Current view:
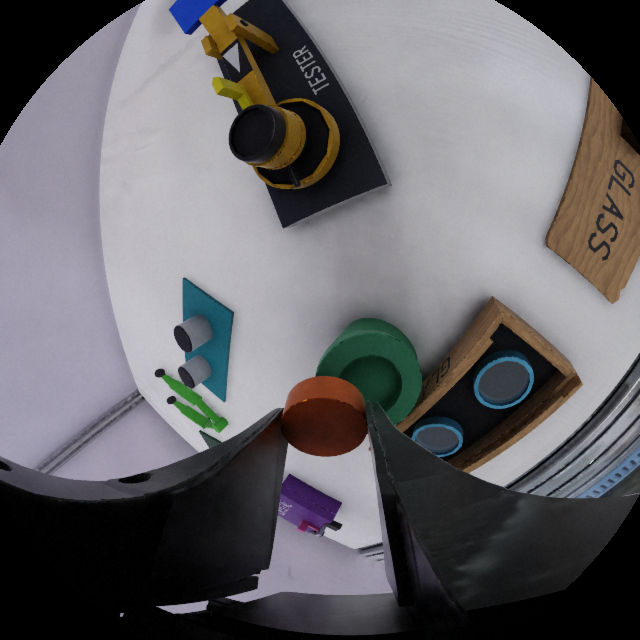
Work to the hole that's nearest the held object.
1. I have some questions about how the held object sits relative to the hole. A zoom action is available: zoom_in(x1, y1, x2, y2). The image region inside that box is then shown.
zoom_in(240, 290, 490, 540)
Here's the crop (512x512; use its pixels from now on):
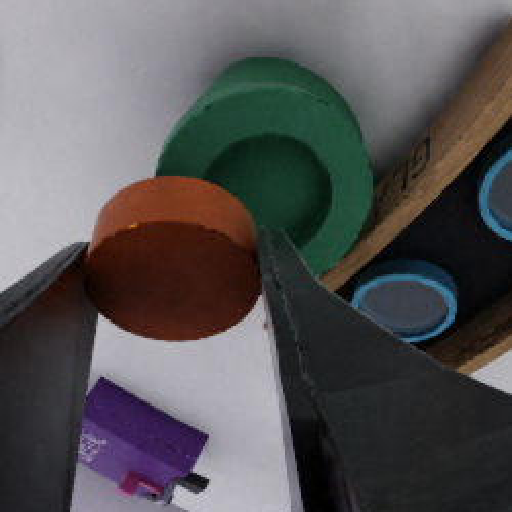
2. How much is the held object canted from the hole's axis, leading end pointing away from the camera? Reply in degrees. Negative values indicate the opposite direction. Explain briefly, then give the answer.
Leading end at (174, 241)
10 mm back along its center line: (172, 272)
If it were straight, that would be at (173, 261)
The difference has a component of 10.8 px further from the camera
At about 4.18 px/mm, that's 10.8 / 4.18 = 2.6 mm
Its back end leans asin(2.6 / 10) = 15° that way, so its leading end points nearer to the camera
Answer: -15
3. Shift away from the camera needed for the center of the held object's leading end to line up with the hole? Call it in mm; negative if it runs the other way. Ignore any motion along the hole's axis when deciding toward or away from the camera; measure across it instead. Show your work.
Leading end at (174, 241), hole at (265, 200)
Gap along the axis ≈ 27.3 mm
Pushed straight in, it lands at (177, 197)
Its miss has a component of 18.8 px nearer to the camera
Scale that way ≈ 3.36 px/mm
Offset = 18.8 / 3.36 = 5.6 mm
Answer: +5.6
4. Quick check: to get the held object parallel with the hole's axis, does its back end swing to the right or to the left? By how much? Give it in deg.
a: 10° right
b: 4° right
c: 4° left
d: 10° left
b
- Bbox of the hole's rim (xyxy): [197, 134, 331, 260]
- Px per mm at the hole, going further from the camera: 3.3
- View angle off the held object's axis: 42°
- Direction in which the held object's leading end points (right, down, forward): [0.07, -0.37, 0.93]
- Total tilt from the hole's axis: 16°
